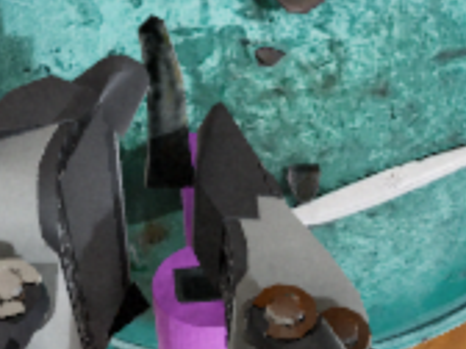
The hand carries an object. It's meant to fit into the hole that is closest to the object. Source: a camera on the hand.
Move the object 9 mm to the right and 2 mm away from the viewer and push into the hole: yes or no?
No. Swing the object's back end 6° away from the viewer, pivoting on its leading end. Turn it 3° anticlockwise, as seen from its back end. Then make that move, and slide it straight in.
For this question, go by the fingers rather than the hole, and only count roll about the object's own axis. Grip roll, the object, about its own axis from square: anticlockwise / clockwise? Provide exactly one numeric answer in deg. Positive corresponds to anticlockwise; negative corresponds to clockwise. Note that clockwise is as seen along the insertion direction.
+1
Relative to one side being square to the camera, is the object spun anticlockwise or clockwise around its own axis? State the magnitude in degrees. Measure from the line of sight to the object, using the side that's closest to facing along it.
2° clockwise
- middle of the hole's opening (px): (212, 282)
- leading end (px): (169, 182)
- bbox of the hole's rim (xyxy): [180, 265, 244, 299]
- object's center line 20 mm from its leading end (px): (163, 107)
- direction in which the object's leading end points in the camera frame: [0.05, 0.78, 0.62]
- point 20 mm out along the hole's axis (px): (211, 222)
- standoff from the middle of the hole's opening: 33 mm
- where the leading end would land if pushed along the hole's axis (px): (177, 289)
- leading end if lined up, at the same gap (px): (210, 176)
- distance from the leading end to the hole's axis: 9 mm
